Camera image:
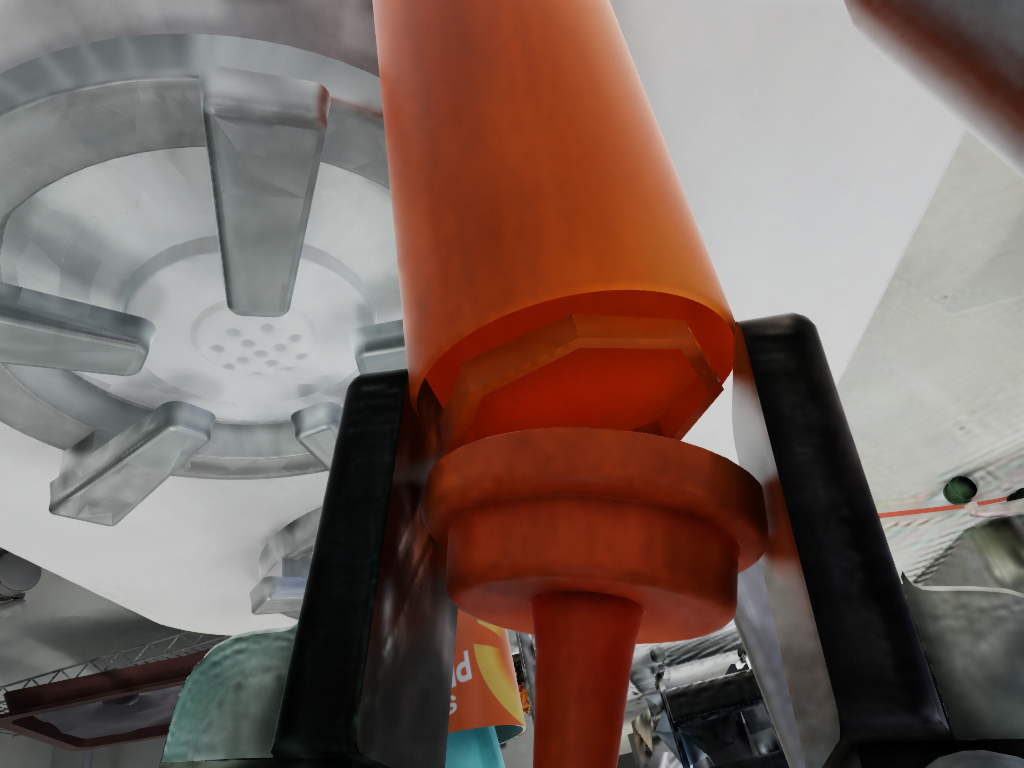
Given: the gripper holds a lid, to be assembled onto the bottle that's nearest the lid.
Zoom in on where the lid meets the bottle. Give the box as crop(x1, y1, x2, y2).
crop(260, 148, 880, 768)
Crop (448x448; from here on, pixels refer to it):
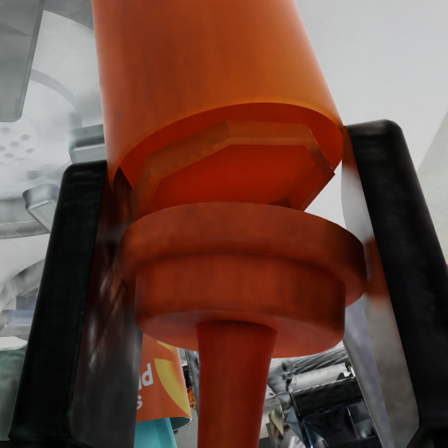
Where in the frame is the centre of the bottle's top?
(233, 199)
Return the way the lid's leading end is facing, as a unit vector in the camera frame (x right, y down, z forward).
[0.07, -0.84, 0.53]
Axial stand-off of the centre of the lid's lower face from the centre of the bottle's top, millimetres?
5.7 mm
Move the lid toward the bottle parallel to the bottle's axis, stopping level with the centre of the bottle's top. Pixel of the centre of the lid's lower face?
(229, 220)
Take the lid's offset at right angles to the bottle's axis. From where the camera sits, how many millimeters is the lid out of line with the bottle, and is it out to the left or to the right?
1.5 mm, to the left
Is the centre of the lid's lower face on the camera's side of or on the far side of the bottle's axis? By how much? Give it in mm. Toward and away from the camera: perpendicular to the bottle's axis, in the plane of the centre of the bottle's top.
far side, 5.8 mm
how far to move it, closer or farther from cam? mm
closer, 5.8 mm
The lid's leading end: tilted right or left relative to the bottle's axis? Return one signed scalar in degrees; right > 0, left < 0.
+16
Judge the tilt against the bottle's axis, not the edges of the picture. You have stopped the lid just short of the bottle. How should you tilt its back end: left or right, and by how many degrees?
Right, 16°
